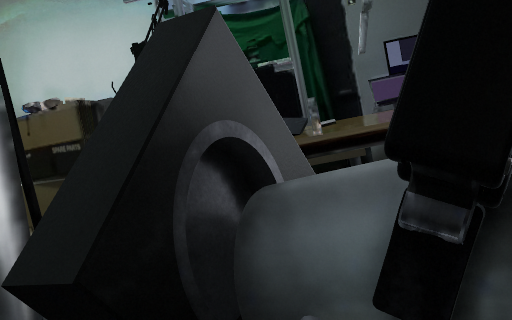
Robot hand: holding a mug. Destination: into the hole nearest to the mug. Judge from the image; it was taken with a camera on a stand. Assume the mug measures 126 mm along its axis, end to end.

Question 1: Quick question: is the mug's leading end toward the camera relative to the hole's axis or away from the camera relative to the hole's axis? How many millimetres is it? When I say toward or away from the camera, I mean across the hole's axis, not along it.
Away, 18.5 mm

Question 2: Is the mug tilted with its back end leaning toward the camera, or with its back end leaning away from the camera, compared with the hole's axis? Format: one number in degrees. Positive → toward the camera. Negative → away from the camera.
-0.9
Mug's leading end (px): [277, 273]
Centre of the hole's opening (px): [244, 231]
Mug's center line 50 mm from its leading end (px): [399, 265]
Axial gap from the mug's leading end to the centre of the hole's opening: 3.4 mm
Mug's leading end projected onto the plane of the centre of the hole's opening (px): [270, 273]
